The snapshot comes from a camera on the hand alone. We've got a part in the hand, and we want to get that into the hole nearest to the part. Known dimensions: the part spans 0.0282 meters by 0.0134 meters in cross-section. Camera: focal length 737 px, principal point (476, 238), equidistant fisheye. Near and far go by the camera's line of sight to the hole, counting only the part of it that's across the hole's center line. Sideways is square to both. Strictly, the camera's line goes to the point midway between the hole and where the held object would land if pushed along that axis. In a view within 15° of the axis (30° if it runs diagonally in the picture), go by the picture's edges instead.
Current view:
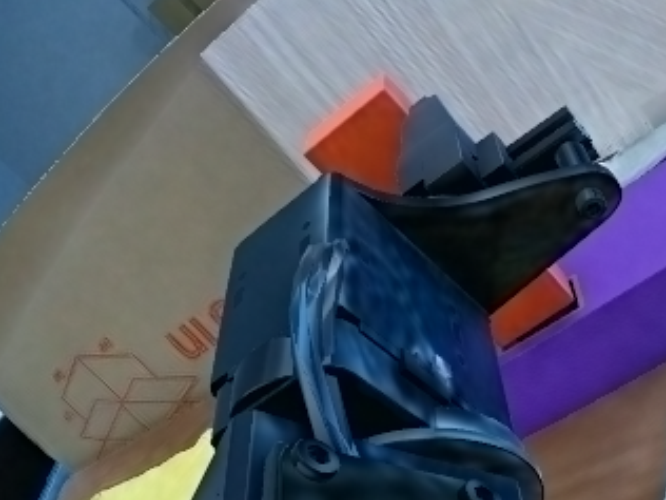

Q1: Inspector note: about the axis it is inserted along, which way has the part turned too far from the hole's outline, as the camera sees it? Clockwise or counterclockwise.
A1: counterclockwise
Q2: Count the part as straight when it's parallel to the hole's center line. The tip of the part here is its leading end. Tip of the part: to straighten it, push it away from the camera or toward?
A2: Away
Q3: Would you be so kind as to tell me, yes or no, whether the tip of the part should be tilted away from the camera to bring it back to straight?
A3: Yes
